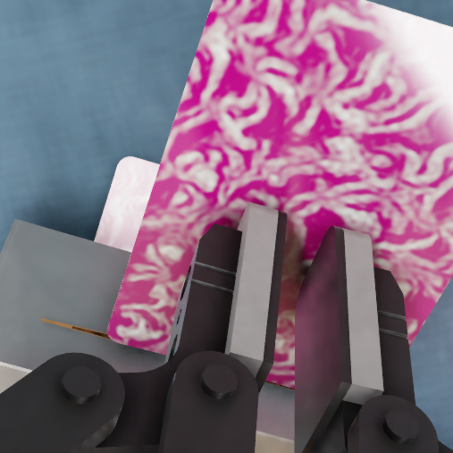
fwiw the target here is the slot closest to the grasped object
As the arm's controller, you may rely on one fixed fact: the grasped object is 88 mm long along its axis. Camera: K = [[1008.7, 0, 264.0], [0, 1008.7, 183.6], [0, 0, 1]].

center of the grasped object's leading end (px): [240, 374]
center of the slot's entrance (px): [208, 362]
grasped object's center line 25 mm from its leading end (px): [278, 292]
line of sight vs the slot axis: 43°
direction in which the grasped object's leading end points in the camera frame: [-0.30, 0.73, 0.61]
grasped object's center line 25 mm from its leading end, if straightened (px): [279, 291]
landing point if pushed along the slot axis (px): [236, 382]
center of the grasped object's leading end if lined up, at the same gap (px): [212, 354]
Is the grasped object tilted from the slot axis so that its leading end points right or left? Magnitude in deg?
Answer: 0°
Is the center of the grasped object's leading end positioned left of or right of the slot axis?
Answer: right
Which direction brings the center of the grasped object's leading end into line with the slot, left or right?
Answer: left
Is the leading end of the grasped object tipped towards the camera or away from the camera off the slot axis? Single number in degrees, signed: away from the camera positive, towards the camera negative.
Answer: 1
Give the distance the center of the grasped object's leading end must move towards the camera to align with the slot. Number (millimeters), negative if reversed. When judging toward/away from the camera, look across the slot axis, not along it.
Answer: -2
